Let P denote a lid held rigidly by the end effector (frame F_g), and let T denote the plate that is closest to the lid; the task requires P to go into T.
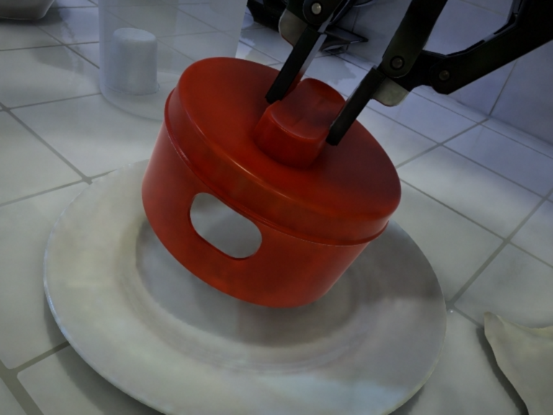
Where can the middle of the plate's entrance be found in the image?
[253, 250]

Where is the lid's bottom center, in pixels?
[247, 217]

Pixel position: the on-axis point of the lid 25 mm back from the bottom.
[267, 183]

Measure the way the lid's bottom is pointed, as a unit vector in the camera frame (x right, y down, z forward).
[-0.45, 0.71, 0.55]

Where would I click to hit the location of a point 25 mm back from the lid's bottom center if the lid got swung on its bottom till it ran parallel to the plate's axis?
[256, 179]

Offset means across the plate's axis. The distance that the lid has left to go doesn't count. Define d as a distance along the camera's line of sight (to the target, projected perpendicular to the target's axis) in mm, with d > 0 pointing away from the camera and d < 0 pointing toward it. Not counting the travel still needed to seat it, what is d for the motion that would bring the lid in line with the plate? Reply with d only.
-9

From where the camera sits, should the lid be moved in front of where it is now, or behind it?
in front

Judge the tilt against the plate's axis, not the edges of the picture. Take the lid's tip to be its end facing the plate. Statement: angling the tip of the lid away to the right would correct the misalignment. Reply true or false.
true

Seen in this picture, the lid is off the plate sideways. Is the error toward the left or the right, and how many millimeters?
Toward the left, 8 mm

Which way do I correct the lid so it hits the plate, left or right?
right

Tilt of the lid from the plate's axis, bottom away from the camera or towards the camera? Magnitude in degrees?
1.3° away
